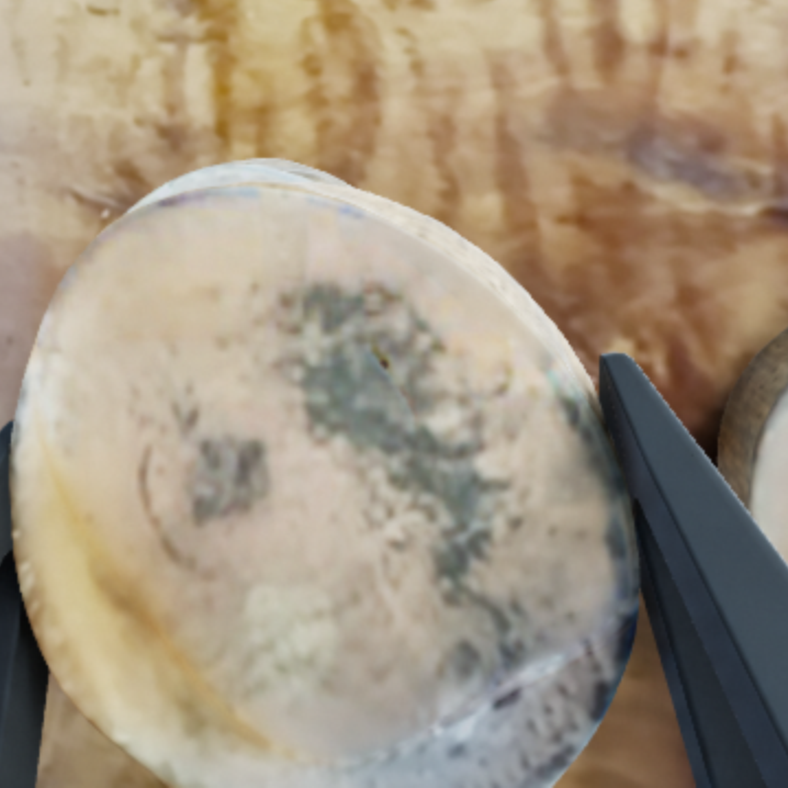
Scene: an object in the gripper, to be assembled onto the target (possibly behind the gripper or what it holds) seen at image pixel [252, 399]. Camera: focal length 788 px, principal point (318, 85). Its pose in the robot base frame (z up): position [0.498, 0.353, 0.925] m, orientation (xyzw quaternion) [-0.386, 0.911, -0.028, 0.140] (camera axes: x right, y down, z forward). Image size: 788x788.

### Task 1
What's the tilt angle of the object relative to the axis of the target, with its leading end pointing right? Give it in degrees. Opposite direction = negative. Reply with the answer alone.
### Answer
-5
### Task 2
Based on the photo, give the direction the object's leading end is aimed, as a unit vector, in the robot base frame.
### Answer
[0.09, 0.04, -1.00]
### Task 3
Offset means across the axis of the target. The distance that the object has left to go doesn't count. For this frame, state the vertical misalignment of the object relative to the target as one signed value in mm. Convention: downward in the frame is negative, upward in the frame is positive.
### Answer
-1.9 mm
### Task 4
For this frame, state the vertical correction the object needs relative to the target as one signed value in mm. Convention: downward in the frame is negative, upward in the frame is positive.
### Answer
+1.9 mm
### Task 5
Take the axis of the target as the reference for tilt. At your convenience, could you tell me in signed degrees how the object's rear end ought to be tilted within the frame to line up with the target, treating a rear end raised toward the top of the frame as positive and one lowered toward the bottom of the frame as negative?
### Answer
+2°
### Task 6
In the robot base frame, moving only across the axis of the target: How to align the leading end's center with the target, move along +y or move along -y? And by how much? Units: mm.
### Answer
10.2 mm +y
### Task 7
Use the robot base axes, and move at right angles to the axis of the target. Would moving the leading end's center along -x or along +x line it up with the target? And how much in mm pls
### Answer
12.1 mm +x
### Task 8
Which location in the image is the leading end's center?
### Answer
(337, 432)
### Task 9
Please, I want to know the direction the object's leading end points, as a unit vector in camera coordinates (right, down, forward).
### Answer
[0.14, 0.13, 0.98]
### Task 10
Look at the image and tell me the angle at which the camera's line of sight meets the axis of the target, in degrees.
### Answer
22
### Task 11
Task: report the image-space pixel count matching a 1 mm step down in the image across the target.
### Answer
6.6
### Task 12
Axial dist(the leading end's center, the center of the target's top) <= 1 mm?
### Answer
No
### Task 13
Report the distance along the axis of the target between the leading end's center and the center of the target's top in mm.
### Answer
8.7 mm
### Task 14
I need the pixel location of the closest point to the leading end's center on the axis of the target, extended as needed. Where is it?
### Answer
(234, 412)
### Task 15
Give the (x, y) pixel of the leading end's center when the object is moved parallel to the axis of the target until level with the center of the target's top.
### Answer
(348, 418)
